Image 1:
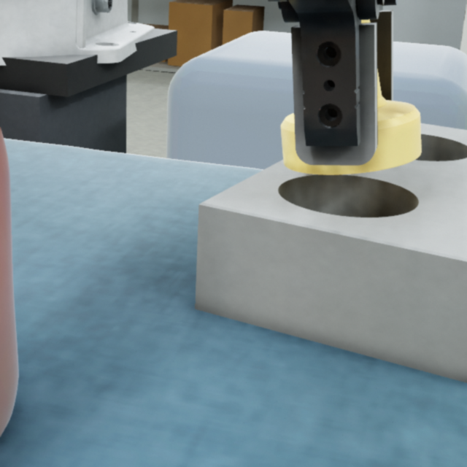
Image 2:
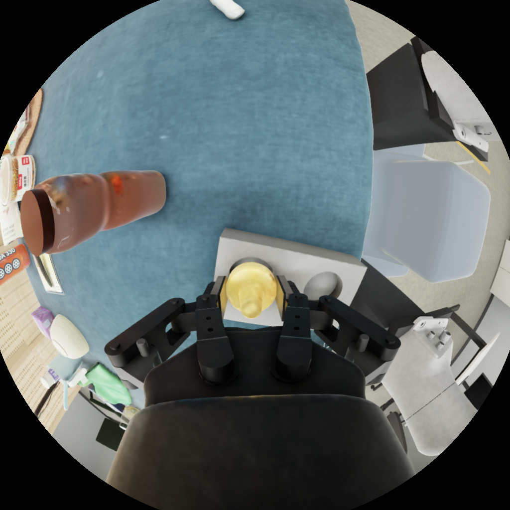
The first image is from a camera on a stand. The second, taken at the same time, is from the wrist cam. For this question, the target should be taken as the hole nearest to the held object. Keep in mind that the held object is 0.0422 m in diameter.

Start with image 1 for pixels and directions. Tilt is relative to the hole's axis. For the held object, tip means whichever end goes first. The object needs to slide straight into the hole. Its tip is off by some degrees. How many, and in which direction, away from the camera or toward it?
2 degrees, toward the camera.
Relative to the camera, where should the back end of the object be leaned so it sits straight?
Toward the camera
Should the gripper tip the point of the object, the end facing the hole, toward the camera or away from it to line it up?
Away from it
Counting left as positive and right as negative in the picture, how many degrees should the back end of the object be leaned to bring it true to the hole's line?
-11°
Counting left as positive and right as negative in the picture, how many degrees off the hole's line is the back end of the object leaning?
11°
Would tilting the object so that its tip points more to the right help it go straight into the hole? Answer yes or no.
no
